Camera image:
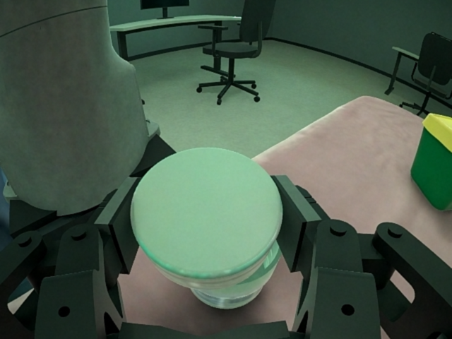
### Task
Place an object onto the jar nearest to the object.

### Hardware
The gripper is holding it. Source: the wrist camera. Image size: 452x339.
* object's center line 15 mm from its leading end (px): [206, 207]
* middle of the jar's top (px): [228, 232]
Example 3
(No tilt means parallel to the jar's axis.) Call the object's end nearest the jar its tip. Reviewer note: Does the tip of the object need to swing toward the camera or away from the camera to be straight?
The tip needs to swing 9° toward the camera.
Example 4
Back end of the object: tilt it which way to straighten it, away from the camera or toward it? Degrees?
Away from the camera, 9°
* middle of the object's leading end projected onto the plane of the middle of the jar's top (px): [207, 235]
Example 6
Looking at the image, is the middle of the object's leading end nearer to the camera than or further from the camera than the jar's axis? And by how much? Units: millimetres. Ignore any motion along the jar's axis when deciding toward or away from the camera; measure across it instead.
1.8 mm nearer
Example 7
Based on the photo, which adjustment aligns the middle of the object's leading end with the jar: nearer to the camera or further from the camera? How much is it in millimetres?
1.8 mm further
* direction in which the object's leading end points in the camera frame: [-0.04, 0.66, 0.75]
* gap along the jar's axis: 7.6 mm
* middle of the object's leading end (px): [207, 225]
